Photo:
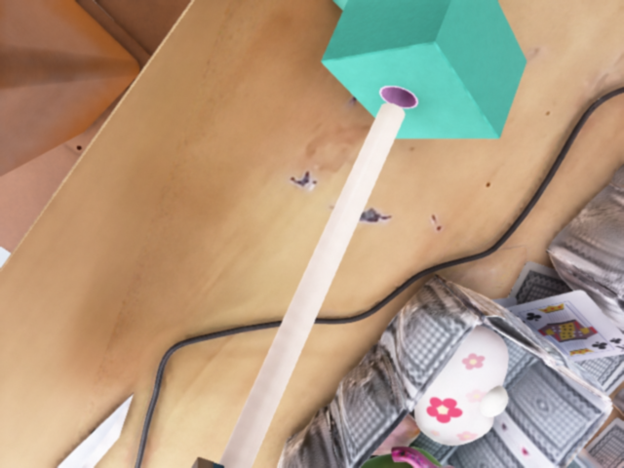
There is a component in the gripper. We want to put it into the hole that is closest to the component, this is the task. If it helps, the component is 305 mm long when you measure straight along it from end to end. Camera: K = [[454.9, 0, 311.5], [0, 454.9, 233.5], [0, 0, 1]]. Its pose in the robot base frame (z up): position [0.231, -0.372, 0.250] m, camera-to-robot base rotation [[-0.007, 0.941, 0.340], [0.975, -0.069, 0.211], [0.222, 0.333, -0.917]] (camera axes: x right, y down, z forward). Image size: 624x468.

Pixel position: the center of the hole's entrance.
[398, 97]

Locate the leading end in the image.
[392, 111]

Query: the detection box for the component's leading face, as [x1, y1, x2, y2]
[380, 102, 405, 119]

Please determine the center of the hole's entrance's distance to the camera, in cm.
20.3 cm

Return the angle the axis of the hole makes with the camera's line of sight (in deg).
61 degrees

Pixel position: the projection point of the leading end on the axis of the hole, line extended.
[392, 111]

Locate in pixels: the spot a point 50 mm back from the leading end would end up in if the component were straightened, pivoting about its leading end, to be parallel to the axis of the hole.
[349, 219]

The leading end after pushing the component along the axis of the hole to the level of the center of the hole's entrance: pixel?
[398, 96]

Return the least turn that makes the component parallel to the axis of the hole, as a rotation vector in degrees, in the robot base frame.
[2, 5, 3]

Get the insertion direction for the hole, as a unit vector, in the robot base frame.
[-0.80, 0.47, -0.37]

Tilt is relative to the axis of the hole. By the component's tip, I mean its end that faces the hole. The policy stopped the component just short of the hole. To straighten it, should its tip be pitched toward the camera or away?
Its tip should be pitched toward the camera.
